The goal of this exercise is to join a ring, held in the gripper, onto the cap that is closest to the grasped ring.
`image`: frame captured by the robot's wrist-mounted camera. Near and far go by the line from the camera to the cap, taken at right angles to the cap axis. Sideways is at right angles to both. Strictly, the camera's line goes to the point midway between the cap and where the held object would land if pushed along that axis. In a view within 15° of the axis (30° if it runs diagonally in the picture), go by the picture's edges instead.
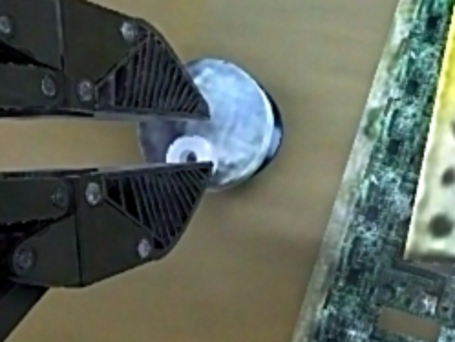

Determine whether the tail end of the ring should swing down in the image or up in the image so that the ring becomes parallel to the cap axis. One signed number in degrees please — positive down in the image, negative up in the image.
-6
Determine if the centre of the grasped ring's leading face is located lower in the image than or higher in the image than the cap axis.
Lower
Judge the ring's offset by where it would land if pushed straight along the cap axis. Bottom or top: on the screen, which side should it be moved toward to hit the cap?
top
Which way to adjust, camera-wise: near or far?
Far.
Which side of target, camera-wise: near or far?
Near.
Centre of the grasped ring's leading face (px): (194, 160)
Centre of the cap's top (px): (200, 121)
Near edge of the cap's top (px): (256, 153)
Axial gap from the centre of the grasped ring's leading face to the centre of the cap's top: 0.51 cm
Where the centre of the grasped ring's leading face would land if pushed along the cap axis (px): (201, 163)
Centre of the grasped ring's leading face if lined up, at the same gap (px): (193, 117)
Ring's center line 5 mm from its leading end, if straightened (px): (188, 156)
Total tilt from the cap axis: 7°
